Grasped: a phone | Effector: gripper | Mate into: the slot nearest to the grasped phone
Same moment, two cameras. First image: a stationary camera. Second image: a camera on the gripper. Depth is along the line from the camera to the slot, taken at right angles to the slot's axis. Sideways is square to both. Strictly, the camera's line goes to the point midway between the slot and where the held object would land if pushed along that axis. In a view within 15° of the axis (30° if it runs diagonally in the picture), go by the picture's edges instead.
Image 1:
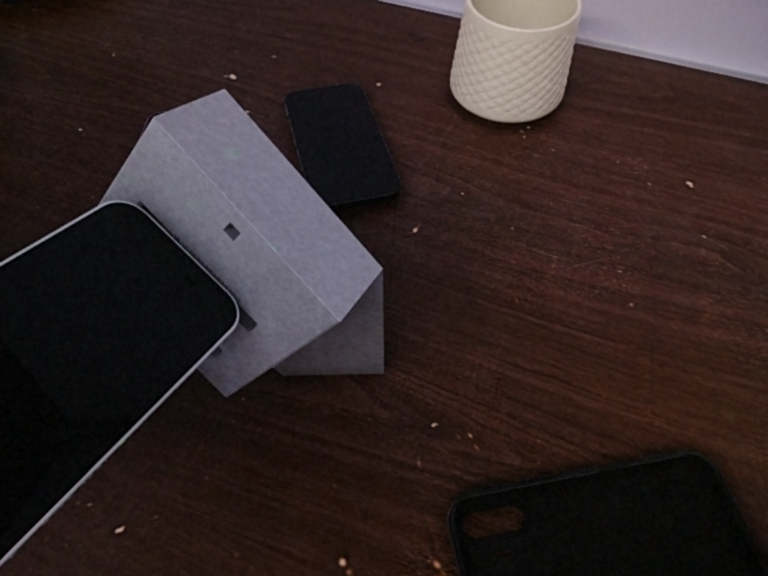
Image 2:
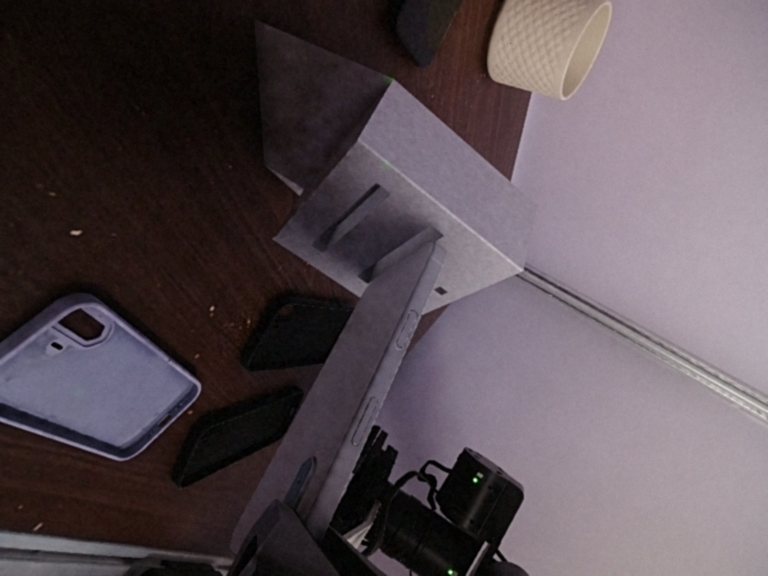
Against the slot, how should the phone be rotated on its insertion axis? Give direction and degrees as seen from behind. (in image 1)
Clockwise 1.9°
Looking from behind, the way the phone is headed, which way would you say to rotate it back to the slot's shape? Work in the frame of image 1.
Clockwise.
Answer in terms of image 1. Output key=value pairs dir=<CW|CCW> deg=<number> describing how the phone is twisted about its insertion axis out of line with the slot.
dir=CCW deg=1.9
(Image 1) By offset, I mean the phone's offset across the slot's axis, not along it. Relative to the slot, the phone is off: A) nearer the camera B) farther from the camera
A
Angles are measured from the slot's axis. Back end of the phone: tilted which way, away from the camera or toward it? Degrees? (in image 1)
Away from the camera, 3.3°
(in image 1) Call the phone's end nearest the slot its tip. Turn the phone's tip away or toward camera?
away
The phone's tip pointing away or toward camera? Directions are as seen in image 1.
toward
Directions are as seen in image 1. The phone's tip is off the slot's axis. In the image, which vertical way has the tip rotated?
Up
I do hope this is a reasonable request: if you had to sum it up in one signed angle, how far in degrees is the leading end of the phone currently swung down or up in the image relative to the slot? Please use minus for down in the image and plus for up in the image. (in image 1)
+1.7°
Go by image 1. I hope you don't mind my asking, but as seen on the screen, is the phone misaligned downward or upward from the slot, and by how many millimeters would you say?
Upward, 6 mm
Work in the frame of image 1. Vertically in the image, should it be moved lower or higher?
Lower
